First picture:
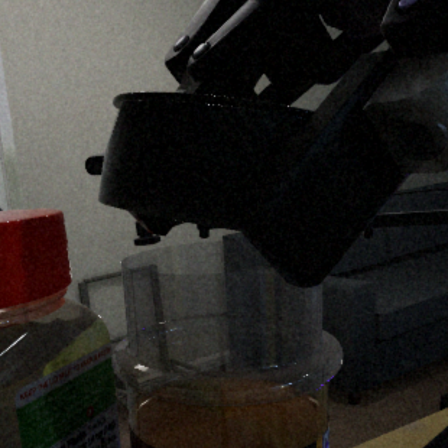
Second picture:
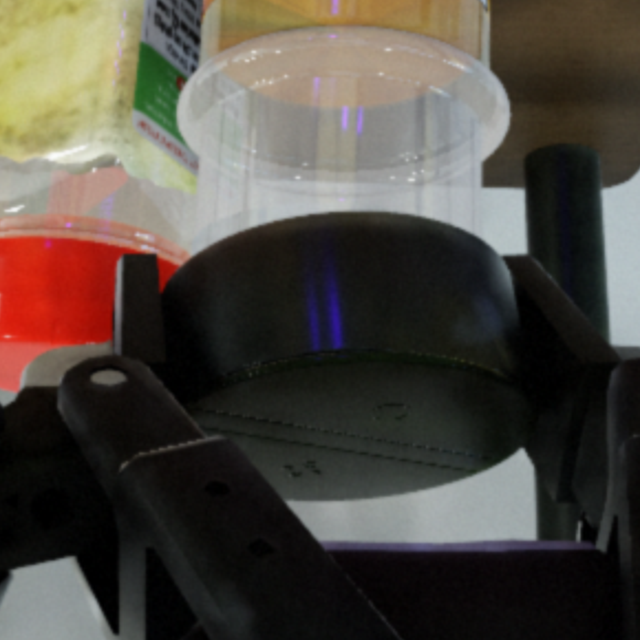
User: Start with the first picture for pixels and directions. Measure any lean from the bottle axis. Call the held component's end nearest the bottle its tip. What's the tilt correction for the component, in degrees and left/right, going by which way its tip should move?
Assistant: 13° right

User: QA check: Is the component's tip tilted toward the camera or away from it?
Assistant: The tip is tilted 3° toward the camera.
